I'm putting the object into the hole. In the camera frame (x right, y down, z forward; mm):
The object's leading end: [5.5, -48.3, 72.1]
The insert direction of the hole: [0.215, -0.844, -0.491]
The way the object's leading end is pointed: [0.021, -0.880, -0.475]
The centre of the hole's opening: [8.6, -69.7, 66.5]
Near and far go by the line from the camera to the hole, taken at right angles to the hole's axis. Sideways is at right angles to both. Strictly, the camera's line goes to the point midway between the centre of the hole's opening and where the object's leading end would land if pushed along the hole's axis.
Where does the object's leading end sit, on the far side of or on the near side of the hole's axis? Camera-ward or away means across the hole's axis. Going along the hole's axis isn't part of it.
near side
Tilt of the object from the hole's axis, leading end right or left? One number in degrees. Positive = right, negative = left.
-11
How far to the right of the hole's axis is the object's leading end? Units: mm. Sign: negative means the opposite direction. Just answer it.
2
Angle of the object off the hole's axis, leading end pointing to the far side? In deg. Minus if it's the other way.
1
